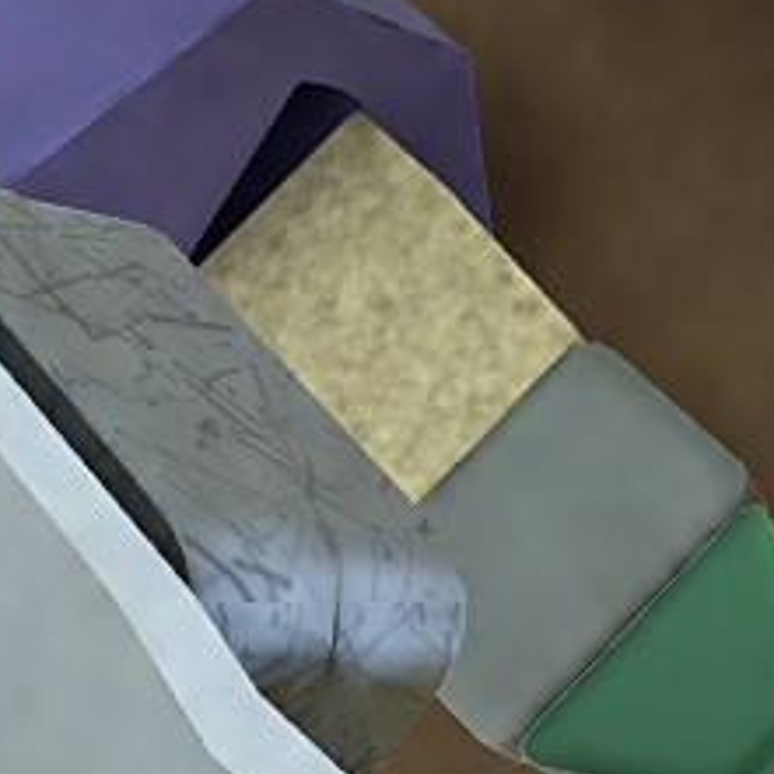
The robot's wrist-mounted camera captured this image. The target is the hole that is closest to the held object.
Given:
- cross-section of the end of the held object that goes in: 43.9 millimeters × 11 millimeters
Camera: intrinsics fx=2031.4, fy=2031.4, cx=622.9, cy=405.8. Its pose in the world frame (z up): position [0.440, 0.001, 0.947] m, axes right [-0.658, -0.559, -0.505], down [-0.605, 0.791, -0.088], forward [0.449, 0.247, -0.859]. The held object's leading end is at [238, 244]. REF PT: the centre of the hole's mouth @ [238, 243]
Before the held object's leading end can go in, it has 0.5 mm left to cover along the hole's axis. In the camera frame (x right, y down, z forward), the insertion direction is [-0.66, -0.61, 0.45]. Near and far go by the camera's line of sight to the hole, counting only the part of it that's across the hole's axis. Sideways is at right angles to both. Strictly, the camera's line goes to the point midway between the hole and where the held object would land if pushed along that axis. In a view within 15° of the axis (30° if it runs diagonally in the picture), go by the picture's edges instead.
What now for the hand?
Turn the held object 21° counterclockwise, as seen from its tail end. Then guide it straight in.
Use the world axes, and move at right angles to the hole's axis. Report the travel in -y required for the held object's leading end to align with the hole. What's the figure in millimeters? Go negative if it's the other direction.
-0.2
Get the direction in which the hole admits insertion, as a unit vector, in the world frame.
[1.00, 0.00, 0.00]
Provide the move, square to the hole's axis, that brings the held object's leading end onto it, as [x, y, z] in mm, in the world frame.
[0.0, 0.2, -0.5]
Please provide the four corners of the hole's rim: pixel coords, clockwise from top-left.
[301, 76], [369, 100], [180, 396], [108, 386]
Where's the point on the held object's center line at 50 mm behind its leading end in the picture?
[500, 494]
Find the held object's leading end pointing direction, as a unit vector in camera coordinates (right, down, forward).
[-0.67, -0.59, 0.45]
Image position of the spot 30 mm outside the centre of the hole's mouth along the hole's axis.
[386, 390]
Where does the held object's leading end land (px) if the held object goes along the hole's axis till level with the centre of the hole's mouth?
[236, 241]
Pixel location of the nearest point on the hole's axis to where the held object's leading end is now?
[241, 245]
